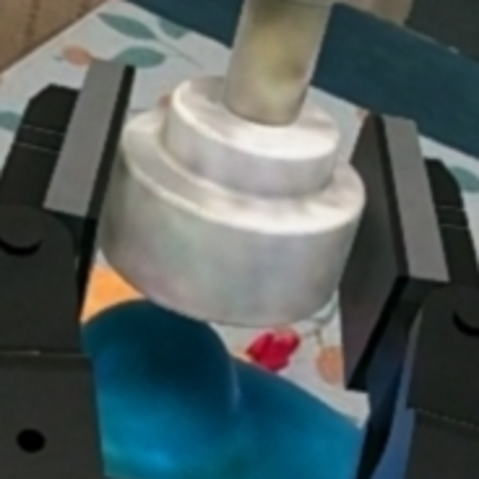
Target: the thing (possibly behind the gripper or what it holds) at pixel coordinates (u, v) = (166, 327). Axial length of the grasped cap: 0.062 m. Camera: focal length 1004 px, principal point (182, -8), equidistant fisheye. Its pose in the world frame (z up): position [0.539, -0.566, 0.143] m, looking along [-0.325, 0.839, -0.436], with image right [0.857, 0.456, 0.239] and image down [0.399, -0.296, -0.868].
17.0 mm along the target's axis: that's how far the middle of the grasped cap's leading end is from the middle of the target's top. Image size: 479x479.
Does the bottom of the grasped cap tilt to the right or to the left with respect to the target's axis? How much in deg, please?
right, 2.8°

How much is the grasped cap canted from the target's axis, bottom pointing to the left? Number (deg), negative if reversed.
-2.8

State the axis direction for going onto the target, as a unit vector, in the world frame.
[0.00, 0.00, -1.00]

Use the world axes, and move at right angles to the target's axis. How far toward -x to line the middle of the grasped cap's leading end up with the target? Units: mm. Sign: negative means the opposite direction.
3.4

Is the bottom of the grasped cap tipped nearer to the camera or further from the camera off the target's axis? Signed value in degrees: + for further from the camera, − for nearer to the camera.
-8.8

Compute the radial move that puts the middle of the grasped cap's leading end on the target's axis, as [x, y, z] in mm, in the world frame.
[-3.4, -1.2, 0.0]

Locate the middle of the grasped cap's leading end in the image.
(217, 256)

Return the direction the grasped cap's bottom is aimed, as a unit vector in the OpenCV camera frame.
[-0.22, 0.93, 0.29]

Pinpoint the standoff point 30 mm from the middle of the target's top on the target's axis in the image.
(216, 181)

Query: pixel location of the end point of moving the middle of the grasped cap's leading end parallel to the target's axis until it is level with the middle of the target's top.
(189, 333)
